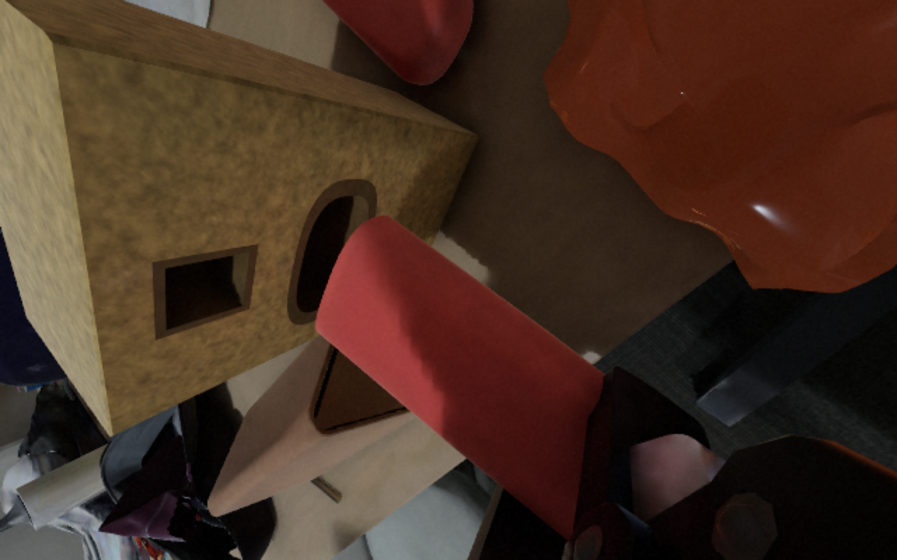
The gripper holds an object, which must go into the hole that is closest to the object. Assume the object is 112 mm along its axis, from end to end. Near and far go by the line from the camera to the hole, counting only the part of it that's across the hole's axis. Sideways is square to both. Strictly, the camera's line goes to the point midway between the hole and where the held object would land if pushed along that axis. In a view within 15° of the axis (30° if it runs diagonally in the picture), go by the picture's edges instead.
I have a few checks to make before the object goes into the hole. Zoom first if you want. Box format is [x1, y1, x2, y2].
[260, 100, 720, 560]
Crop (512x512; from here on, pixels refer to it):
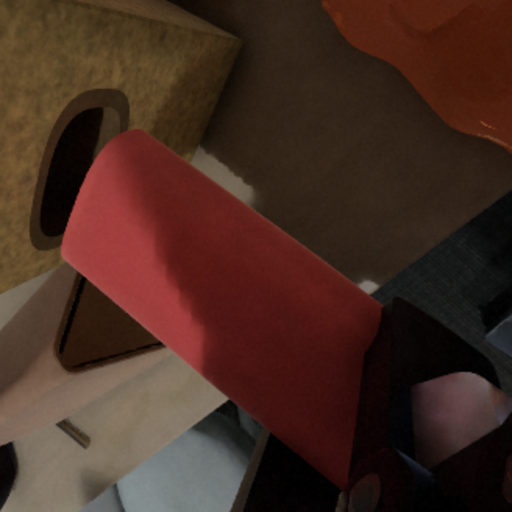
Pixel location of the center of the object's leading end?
(103, 197)
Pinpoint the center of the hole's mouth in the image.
(80, 176)
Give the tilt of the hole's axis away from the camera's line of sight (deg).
55.6°
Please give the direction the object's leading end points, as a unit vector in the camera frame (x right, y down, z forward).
[-0.79, -0.58, 0.18]
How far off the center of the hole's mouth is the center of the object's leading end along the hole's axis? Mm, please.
12 mm
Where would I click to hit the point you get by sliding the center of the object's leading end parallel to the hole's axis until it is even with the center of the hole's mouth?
(71, 172)
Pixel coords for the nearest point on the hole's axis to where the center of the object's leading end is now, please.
(112, 200)
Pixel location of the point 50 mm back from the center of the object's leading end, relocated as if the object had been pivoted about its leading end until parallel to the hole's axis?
(266, 326)
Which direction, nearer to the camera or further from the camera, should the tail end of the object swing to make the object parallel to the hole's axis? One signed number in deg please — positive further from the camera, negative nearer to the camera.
-6.7
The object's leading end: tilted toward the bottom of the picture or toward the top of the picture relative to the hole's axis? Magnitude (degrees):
0.0°
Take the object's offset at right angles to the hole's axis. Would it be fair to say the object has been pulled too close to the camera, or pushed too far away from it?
pulled
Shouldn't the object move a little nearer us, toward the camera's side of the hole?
No
